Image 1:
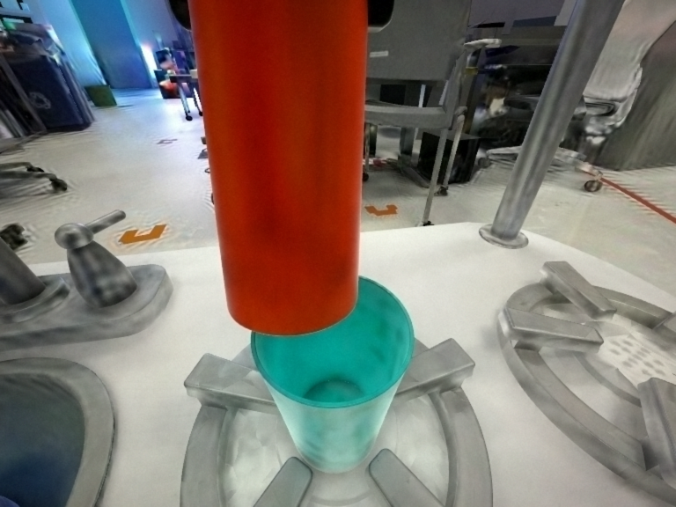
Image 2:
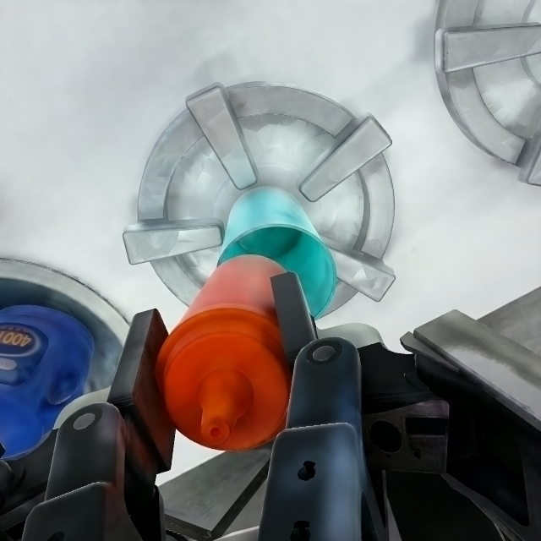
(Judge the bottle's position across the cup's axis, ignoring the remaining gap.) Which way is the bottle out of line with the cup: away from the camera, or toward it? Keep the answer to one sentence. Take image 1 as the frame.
It is out of line away from the camera.

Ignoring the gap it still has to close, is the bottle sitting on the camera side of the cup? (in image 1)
No

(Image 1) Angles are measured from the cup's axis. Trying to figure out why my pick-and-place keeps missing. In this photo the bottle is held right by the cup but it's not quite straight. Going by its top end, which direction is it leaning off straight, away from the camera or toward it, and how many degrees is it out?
Away from the camera, 15°

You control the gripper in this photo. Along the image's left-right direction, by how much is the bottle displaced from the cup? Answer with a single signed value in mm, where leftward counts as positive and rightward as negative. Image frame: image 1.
+11 mm

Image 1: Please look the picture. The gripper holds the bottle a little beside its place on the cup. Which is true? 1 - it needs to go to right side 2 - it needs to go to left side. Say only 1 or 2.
1

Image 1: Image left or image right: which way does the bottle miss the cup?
Image left

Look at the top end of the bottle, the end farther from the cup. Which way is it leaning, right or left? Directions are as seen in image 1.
Right
